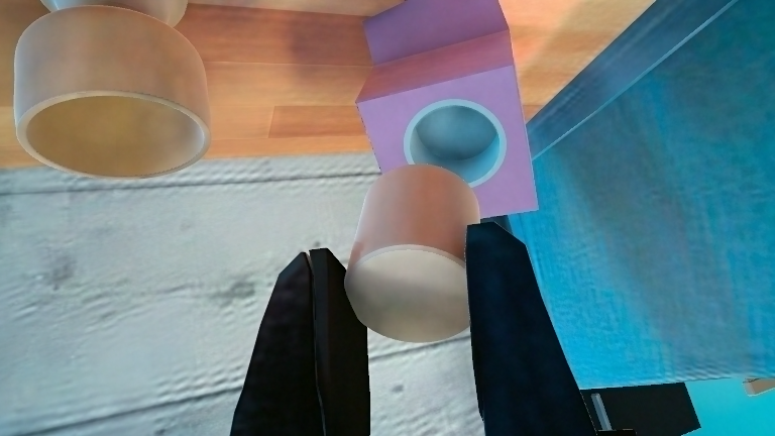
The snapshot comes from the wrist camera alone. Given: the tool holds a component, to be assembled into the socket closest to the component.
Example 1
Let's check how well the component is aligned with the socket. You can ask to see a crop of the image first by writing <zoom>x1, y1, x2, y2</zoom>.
<zoom>200, 0, 580, 380</zoom>
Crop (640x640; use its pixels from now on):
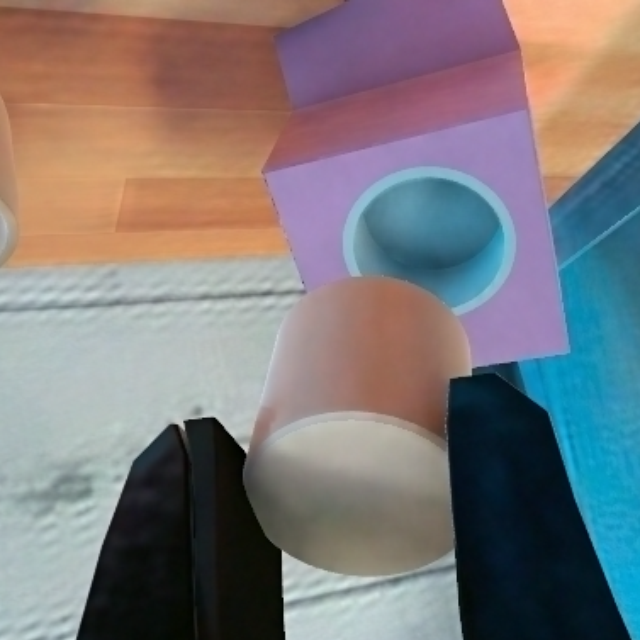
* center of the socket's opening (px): (427, 247)
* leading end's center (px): (371, 359)
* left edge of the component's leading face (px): (275, 348)
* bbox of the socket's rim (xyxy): [353, 177, 504, 311]
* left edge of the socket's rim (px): (353, 238)
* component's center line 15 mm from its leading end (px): (365, 426)
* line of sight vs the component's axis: 37 degrees
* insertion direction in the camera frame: [0.16, -0.60, 0.78]
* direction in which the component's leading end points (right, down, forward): [0.11, -0.61, 0.79]
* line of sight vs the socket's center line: 29 degrees
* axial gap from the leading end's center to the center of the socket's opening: 46.8 mm
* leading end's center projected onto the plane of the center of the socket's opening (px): (397, 215)
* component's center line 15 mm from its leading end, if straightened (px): (359, 425)
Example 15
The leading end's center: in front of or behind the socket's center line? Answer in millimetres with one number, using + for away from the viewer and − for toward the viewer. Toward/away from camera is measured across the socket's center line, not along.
-6.1
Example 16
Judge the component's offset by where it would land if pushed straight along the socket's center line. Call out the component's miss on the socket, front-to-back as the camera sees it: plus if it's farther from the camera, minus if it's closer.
-6.1 mm
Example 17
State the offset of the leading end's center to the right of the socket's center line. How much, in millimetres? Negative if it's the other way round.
-6.7
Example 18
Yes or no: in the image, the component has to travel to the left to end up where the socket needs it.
No
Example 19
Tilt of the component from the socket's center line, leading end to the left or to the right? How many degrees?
3 degrees left
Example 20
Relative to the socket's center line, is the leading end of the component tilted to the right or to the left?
left
